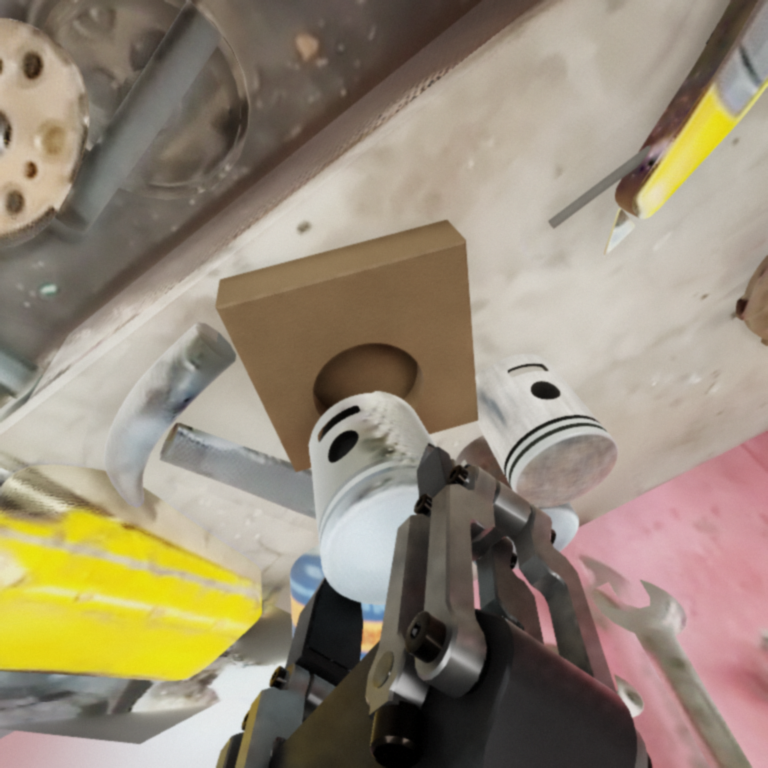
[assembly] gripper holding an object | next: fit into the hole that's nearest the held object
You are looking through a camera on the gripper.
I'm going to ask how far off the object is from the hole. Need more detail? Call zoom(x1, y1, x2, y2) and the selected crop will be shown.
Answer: zoom(180, 290, 500, 610)
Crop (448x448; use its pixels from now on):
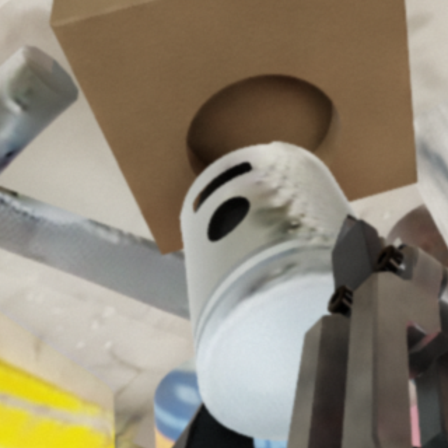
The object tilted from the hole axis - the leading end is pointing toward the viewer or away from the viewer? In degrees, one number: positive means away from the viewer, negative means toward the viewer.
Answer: 11
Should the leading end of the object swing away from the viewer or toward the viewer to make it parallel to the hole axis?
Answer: toward
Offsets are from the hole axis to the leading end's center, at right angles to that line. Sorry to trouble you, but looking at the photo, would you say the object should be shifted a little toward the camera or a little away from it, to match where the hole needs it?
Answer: toward
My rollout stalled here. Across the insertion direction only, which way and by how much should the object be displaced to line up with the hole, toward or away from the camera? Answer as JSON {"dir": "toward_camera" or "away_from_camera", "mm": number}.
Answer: {"dir": "toward_camera", "mm": 12}
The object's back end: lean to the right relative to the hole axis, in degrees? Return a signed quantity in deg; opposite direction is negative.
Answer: 3
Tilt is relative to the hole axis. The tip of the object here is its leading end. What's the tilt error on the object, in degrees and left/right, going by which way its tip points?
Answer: 3° left
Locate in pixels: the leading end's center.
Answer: [262, 214]
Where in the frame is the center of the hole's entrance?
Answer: [266, 142]
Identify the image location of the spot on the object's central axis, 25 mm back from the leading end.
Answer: [277, 258]
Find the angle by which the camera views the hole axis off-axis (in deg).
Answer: 40°
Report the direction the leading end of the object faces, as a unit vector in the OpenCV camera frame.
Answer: [-0.21, -0.44, 0.87]
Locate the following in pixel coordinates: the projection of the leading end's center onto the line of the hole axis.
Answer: [277, 184]
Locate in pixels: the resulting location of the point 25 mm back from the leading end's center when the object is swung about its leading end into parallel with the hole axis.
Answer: [276, 270]
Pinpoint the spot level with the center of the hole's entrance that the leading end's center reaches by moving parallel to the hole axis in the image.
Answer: [252, 172]
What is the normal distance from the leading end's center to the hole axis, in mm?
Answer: 14 mm
